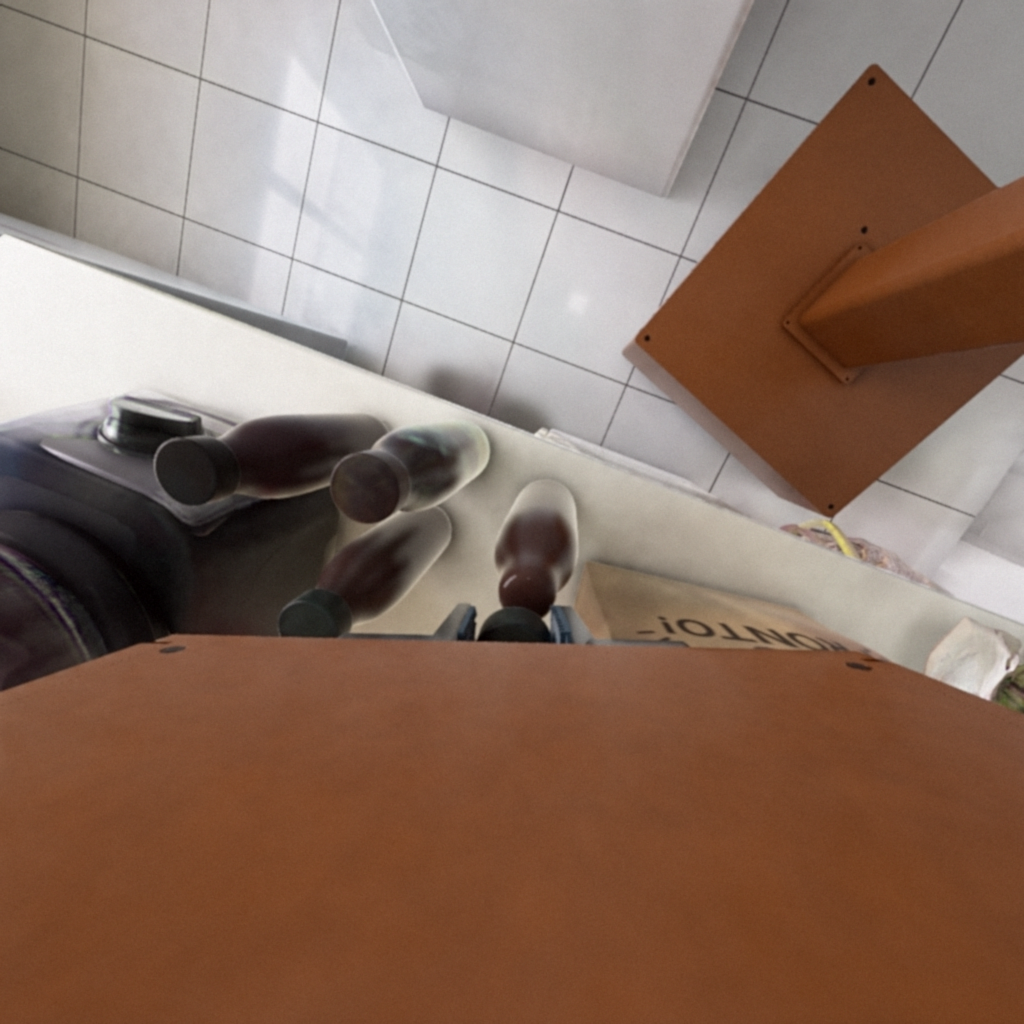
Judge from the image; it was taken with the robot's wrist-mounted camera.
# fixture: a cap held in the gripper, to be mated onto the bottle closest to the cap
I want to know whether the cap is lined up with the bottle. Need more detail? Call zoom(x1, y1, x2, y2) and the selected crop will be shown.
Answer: zoom(430, 550, 590, 710)
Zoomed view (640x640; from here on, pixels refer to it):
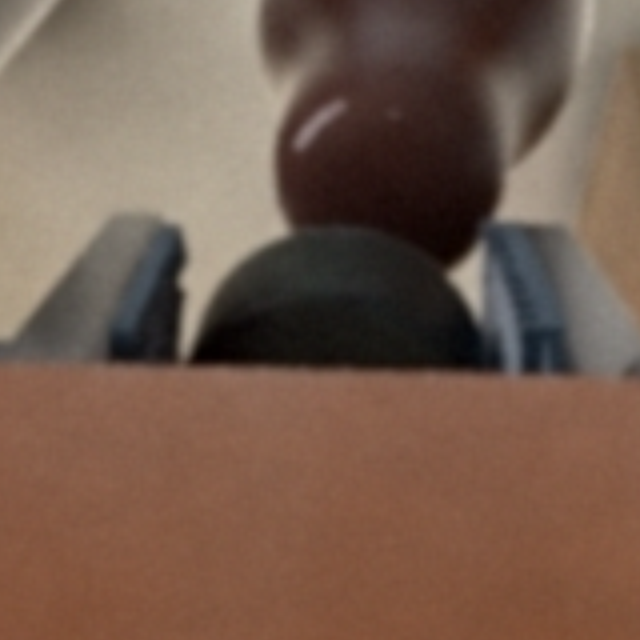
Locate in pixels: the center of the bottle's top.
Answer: x=382, y=199
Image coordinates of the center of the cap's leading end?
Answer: x=341, y=360
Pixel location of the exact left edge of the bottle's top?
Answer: x=288, y=177
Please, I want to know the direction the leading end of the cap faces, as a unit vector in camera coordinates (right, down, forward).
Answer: [0.11, -0.23, 0.97]
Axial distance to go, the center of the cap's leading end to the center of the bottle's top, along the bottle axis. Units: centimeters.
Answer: 1.0 cm
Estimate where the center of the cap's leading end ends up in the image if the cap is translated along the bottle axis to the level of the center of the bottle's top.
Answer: x=351, y=312
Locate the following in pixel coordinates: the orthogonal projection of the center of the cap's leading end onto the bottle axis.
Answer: x=374, y=241
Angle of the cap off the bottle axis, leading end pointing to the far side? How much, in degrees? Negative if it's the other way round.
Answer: +1.1
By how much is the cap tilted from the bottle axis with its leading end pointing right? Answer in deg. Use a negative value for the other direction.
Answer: -0.8
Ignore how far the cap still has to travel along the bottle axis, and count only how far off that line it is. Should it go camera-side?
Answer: Yes.
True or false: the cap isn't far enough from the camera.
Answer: False
